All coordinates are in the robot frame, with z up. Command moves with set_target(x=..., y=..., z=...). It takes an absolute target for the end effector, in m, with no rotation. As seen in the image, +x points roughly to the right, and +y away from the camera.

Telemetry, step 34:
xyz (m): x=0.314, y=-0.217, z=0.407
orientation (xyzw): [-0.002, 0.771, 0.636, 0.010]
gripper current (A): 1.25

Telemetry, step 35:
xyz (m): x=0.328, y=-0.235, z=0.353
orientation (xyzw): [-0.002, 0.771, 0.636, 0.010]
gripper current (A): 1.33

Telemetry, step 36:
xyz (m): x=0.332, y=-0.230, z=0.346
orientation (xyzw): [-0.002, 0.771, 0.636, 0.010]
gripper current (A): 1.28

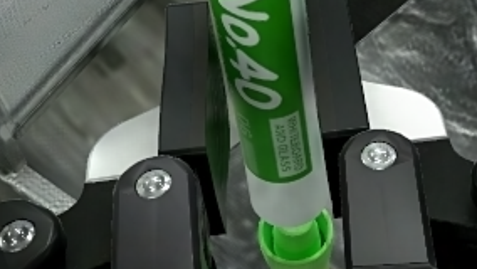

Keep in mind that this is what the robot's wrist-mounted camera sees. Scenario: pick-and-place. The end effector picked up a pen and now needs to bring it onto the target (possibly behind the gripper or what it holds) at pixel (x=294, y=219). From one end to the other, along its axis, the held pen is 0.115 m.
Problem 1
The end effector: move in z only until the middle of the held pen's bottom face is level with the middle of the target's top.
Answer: set_target(x=0.332, y=-0.230, z=0.331)

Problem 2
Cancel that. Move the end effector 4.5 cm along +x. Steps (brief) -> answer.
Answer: Now at x=0.332, y=-0.230, z=0.346
Move by x=0.045, y=0.000, z=0.000
x: 0.332 + 0.045 = 0.377
y: -0.230 + 0.000 = -0.230
z: 0.346 + 0.000 = 0.346
Answer: set_target(x=0.377, y=-0.230, z=0.346)

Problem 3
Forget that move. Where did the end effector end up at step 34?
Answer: x=0.314, y=-0.217, z=0.407
